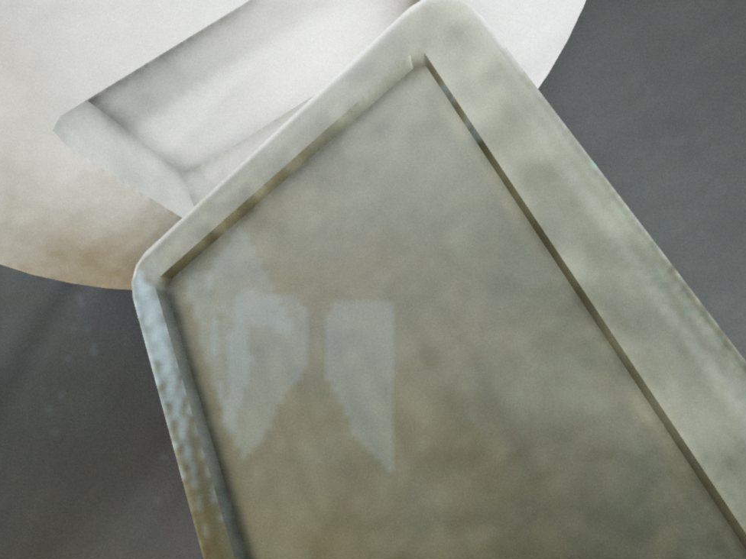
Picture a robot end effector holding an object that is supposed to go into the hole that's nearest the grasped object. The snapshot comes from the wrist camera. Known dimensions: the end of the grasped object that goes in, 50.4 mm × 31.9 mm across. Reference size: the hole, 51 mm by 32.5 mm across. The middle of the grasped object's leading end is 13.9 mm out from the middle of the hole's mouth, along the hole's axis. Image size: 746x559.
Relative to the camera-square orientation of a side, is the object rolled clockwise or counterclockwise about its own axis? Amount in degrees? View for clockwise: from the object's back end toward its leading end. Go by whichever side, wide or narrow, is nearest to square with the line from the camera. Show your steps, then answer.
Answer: Across its leading end, its midline runs from (222, 281) to (483, 57)
Square to the camera, that would run from (178, 263) to (496, 103)
So it's rolled about 22° counterclockwise
Final answer: 22 degrees counterclockwise
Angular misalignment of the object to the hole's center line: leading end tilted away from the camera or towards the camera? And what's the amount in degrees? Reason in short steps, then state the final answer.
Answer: If it were straight, the object would be seen about 56° from end-on
It's seen about 54° from end-on
Its back end leans 56 - 54 = 2° towards the camera, so its leading end points away from the camera
Final answer: 2 degrees away
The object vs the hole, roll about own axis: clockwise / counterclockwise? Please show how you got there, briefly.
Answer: Across its leading end, its midline runs from (222, 281) to (483, 57)
Matched to the hole, that would run from (189, 270) to (495, 90)
So it's rolled about 16° counterclockwise
Final answer: counterclockwise
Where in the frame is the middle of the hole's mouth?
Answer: (292, 100)
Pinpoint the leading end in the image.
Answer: (336, 183)
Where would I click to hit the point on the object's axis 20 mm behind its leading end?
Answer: (400, 309)
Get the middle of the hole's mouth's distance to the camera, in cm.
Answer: 7.6 cm
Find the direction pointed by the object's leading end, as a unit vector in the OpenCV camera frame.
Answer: [-0.41, -0.83, 0.38]
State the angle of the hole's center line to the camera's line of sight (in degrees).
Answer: 46
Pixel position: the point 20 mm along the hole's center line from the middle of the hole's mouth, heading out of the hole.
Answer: (348, 213)
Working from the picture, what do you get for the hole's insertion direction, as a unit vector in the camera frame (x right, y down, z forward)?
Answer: [-0.42, -0.84, 0.35]
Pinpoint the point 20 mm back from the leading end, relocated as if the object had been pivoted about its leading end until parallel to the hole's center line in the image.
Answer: (401, 311)
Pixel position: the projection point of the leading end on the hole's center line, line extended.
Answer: (330, 176)
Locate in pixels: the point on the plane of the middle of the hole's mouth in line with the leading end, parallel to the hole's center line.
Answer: (299, 109)
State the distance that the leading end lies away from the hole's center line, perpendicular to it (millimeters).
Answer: 2.2
